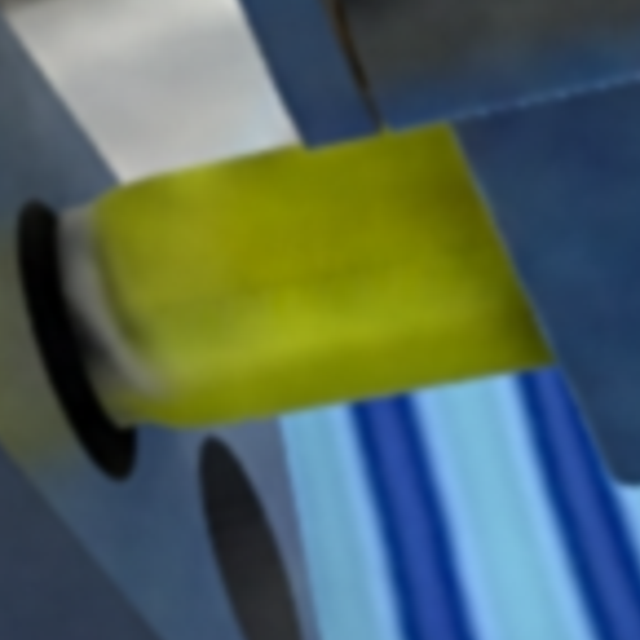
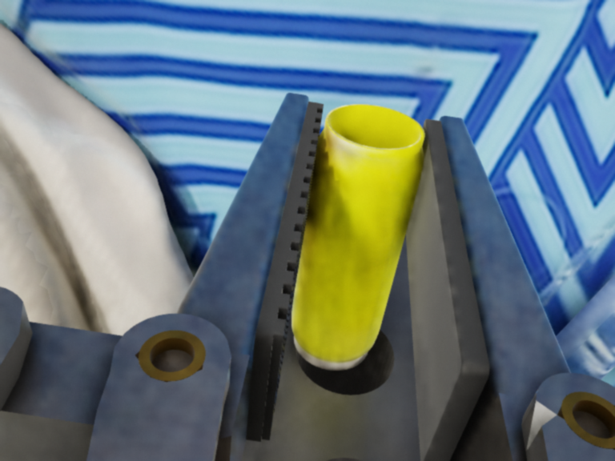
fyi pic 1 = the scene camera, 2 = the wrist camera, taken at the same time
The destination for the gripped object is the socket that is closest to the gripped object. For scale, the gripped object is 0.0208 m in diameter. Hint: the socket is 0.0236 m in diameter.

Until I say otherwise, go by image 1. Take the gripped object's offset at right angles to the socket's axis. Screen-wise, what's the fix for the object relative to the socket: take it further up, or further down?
Take it further down on the screen.
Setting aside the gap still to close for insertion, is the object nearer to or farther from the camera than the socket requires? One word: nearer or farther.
farther
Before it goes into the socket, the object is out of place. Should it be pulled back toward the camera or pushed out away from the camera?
Pulled back
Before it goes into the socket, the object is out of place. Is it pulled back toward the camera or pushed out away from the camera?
Pushed out
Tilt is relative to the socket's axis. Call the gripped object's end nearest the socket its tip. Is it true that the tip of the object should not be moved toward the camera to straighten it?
Yes
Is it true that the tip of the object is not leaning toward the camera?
No
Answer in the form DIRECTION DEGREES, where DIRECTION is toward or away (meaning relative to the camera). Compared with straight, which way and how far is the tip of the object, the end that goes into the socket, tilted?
toward 3
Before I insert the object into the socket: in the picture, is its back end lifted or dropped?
Dropped
